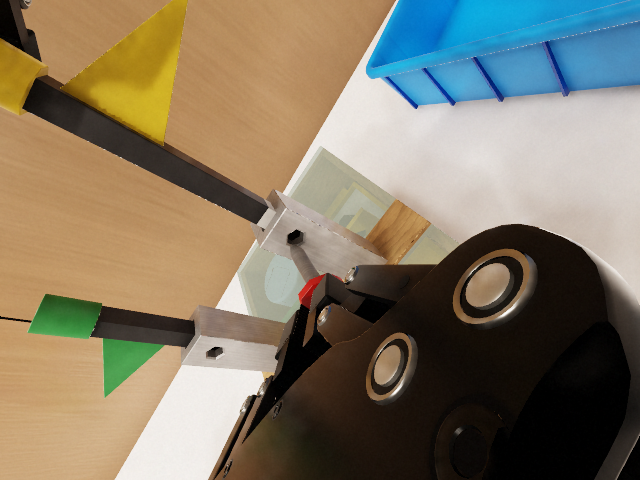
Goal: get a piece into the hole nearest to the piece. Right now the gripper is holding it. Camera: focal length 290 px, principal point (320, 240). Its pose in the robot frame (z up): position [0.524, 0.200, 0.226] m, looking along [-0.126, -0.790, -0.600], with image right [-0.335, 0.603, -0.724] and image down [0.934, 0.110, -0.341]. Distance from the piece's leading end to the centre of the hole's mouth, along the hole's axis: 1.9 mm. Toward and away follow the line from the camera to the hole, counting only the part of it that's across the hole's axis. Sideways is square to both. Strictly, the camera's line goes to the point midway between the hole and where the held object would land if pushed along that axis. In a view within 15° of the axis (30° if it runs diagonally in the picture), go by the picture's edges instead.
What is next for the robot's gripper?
Swing the piece's tail end 4° closer to the camera, pivoting on its leading end. Shift the piece 2.7 mm right and 1.6 mm closer to the camera. Then guide it straight in.
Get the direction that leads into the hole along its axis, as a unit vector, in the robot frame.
[-0.45, -0.89, 0.00]
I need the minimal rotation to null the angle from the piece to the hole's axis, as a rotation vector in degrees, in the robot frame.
[3, -1, 1]
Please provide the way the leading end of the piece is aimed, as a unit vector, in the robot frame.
[-0.47, -0.88, 0.06]
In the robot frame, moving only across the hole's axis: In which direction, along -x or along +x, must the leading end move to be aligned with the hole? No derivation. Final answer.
-x
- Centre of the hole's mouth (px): (296, 238)
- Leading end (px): (293, 247)
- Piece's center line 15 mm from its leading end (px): (307, 269)
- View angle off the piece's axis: 42°
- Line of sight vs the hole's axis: 38°
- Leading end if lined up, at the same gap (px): (297, 241)
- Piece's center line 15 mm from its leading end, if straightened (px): (306, 268)
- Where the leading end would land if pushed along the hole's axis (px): (292, 244)
